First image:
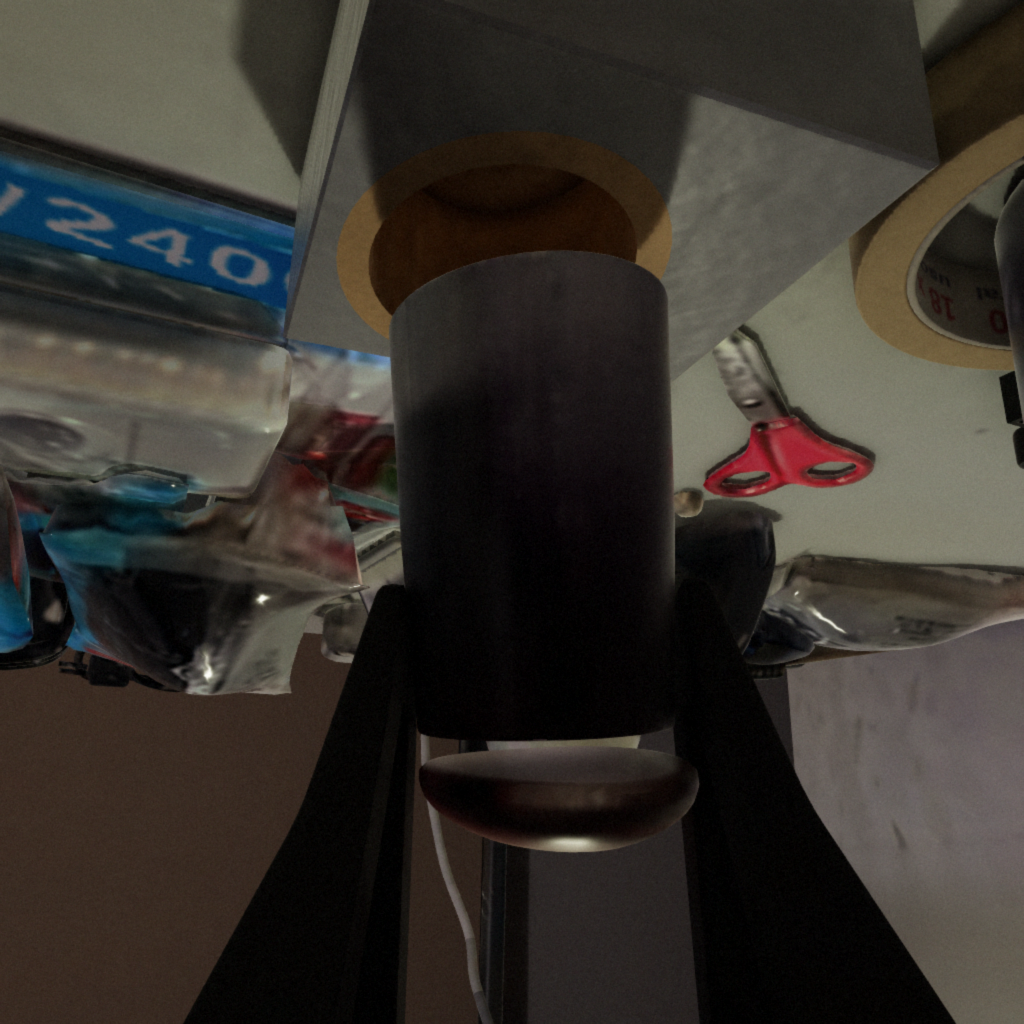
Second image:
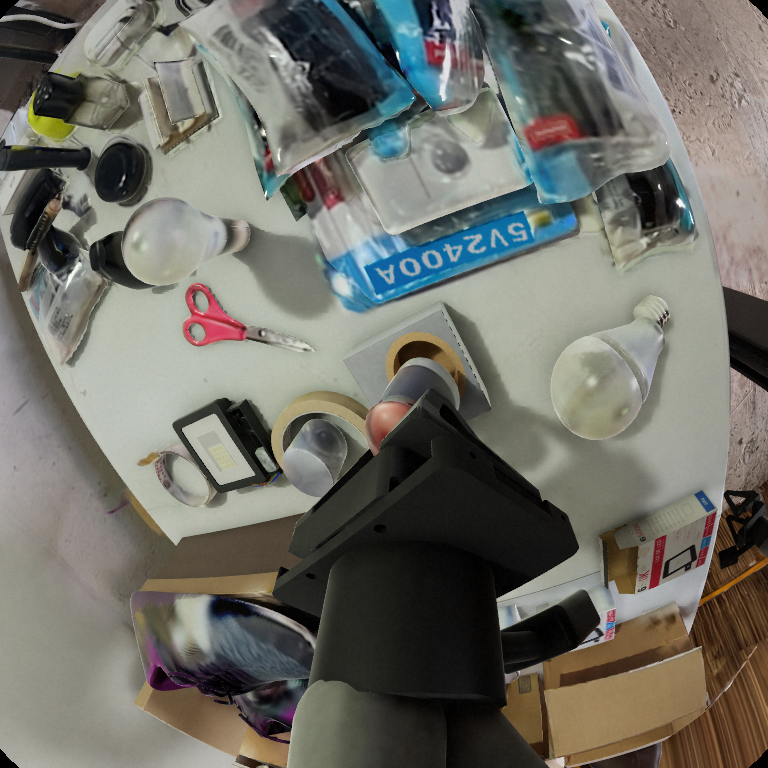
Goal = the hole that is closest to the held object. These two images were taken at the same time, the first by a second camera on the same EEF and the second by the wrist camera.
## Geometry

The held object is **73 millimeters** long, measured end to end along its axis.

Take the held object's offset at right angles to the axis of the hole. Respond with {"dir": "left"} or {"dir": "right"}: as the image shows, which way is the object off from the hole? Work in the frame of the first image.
{"dir": "right"}

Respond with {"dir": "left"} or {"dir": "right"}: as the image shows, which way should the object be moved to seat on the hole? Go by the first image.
{"dir": "left"}

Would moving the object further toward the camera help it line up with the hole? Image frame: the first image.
No

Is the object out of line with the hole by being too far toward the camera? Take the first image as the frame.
Yes

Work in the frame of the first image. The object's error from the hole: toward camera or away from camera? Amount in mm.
Toward camera, 5.9 mm.

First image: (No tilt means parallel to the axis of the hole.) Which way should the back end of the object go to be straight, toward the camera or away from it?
Toward the camera, by 9°.

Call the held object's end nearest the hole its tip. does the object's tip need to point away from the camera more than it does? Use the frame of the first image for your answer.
yes

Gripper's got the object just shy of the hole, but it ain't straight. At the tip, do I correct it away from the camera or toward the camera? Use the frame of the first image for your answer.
Away

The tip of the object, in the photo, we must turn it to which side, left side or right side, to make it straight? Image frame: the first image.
right
